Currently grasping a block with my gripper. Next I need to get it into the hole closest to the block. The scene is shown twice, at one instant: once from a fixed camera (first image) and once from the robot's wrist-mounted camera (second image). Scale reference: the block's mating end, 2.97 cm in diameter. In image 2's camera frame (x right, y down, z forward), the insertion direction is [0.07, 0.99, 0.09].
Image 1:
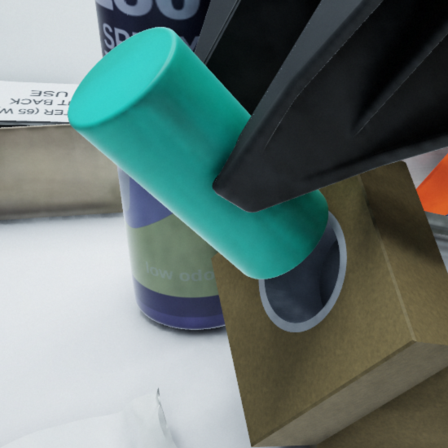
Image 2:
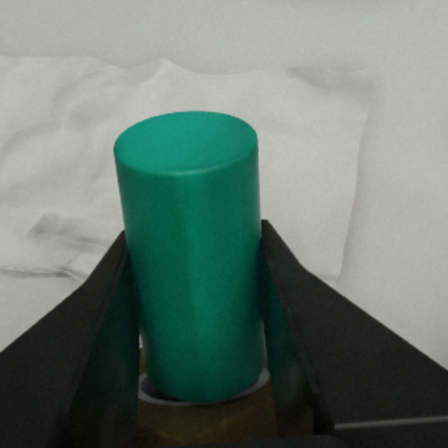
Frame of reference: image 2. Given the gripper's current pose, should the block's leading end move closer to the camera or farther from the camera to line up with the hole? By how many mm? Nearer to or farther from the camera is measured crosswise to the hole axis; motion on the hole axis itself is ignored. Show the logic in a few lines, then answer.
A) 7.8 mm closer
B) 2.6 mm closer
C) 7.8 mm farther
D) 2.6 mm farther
Image 2: leading end at (205, 359), hole at (200, 379)
Image 1: leading end at (283, 233), hole at (300, 267)
Let g be the gap along the axis, d the offset away from image 2's camera, and s the offset to the right in image 2
s ≈ 1.8 mm
In image 2 it looks 4.5 mm out along the axis: 0.95 g + 0.32 d = 4.5
In image 1 it looks -8.0 mm across the axis (down is positive): 1.0 d - 0.1 s = -8.0
Solving: g = 7.4 mm, d = -7.8 mm
Final answer: C
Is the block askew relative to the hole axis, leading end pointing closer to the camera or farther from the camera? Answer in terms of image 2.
Farther
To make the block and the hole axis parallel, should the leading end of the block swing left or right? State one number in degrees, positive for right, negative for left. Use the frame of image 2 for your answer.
-1
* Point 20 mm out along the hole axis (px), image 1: (241, 255)
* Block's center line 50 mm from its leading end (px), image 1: (152, 106)
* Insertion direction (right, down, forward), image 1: [0.63, 0.18, 0.75]
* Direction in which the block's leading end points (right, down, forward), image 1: [0.45, 0.56, 0.69]
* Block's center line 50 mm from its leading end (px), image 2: (188, 180)
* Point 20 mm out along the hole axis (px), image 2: (193, 302)
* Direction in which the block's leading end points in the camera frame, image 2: [0.05, 0.87, 0.49]
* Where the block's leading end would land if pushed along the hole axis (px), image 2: (208, 389)
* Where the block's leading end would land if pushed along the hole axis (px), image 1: (304, 238)
